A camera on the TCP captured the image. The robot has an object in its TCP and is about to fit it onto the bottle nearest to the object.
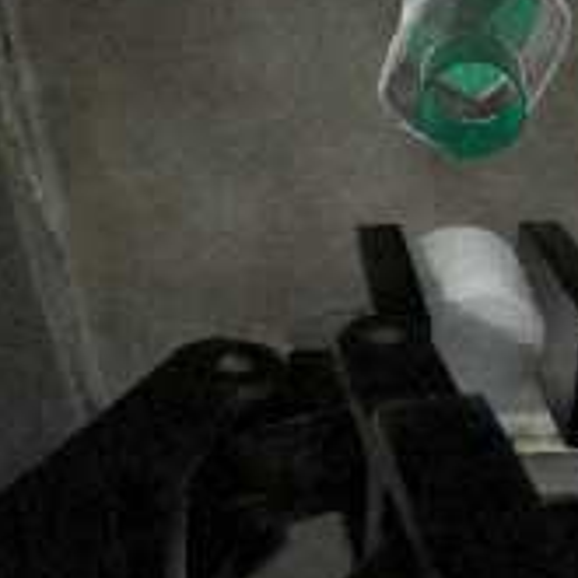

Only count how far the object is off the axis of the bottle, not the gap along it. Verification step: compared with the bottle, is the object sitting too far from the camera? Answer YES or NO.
YES
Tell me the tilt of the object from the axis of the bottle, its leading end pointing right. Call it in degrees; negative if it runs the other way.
-13
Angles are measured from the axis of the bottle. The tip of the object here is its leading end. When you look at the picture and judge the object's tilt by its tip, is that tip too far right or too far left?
The tip is too far left.
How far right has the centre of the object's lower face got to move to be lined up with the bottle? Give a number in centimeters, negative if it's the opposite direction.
+0.19
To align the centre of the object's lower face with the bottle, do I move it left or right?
Right
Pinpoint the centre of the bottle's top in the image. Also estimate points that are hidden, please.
(472, 108)
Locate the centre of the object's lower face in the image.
(453, 285)
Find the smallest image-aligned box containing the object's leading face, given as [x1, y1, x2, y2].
[385, 225, 520, 340]
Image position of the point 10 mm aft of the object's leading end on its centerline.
(465, 320)
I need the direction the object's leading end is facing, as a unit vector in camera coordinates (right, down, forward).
[-0.06, -0.47, 0.88]
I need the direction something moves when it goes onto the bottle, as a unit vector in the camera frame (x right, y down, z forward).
[0.17, -0.42, 0.89]
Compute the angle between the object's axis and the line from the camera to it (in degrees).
36
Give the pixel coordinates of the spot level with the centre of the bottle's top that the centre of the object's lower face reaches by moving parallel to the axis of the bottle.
(458, 201)
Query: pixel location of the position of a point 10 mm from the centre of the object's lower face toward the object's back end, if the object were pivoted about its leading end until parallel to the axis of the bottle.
(451, 317)
